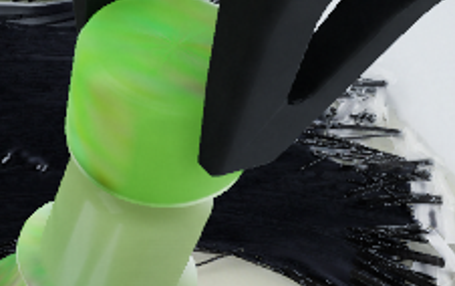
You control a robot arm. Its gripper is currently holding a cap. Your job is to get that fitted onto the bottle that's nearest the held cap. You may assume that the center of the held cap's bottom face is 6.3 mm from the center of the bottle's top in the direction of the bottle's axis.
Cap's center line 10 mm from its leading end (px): (166,91)
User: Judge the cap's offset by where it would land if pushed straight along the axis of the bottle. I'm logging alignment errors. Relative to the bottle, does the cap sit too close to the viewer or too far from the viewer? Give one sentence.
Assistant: It sits too far from the viewer.
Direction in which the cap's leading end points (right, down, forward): [-0.17, 0.79, 0.58]
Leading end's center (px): (159,137)
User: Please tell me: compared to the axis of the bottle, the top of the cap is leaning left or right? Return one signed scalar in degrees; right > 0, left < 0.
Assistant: -9
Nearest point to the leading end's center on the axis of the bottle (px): (155,149)
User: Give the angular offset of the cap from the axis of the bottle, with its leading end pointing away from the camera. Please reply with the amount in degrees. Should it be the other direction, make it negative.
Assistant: +12
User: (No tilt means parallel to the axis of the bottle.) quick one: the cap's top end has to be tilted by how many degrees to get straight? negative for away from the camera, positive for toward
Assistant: -12°
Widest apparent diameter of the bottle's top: 151 px
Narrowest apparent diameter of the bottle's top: 89 px
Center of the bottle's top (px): (142,180)
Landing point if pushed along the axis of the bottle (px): (146,167)
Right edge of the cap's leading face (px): (248,162)
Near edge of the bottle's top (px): (123,225)
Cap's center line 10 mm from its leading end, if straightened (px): (179,87)
